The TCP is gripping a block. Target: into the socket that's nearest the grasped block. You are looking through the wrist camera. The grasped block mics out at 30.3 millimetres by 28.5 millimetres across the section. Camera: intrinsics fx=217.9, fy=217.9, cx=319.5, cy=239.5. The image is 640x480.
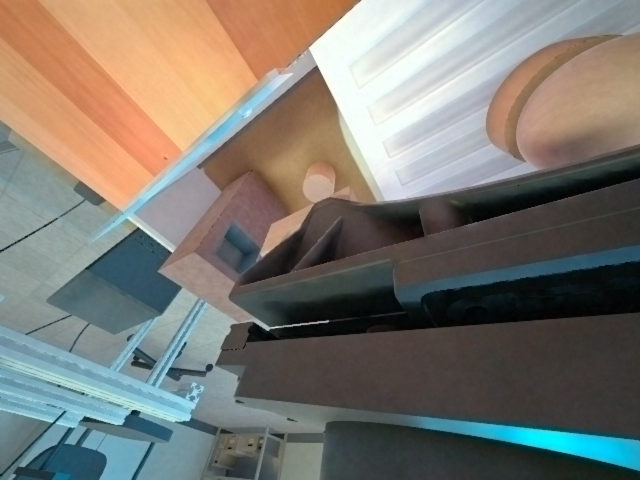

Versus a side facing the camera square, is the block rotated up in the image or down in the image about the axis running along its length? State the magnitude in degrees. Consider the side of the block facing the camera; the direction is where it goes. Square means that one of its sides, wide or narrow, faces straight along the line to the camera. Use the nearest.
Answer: down, 34 degrees
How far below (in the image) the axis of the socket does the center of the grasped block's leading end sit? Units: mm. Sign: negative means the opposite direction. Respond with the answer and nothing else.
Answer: +11.8
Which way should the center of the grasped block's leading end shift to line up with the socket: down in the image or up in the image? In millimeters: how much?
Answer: up, 11.8 mm
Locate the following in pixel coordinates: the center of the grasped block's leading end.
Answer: x=279, y=252
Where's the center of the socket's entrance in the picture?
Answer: x=240, y=251
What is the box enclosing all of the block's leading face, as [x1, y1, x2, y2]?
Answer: [259, 224, 294, 281]
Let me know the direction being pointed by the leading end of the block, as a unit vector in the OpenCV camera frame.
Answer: [-0.85, 0.35, 0.38]
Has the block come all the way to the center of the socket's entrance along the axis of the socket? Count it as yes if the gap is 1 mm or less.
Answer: no
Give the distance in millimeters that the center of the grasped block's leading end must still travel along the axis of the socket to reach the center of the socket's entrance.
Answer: 32.0 mm
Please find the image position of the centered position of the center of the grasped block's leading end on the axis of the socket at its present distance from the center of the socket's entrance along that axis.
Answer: x=273, y=235
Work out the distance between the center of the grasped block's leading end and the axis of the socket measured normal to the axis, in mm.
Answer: 11.9 mm
